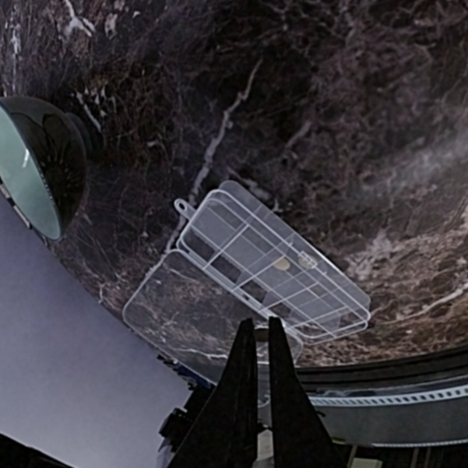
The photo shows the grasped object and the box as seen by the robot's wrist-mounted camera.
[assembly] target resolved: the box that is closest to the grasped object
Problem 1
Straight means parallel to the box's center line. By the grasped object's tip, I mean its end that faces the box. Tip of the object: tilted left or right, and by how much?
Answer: Left by 22°
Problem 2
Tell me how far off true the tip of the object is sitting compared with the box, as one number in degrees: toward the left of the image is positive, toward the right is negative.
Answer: 22°
